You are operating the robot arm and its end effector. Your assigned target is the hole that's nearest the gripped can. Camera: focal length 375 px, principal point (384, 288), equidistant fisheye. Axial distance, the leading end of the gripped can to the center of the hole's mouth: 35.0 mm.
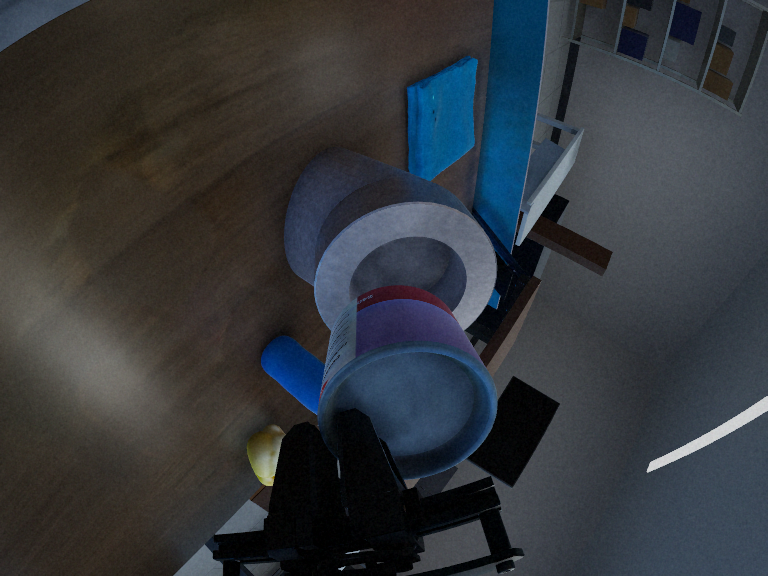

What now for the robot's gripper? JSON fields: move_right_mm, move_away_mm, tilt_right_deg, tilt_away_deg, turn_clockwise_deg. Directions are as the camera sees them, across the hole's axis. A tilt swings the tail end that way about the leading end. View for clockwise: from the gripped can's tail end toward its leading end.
{"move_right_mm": 14.6, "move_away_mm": -3.3, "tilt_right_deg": 0, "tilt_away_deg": 15, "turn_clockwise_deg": 0}
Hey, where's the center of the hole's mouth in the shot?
(409, 289)
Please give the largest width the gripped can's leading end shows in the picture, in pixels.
130 px
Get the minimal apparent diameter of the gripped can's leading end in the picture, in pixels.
111 px
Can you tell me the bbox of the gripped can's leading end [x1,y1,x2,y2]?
[329, 284, 459, 397]
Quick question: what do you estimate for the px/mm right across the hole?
1.8
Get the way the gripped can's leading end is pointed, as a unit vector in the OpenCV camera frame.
[-0.07, -0.37, 0.93]
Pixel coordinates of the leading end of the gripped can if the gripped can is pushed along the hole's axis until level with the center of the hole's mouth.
(385, 301)
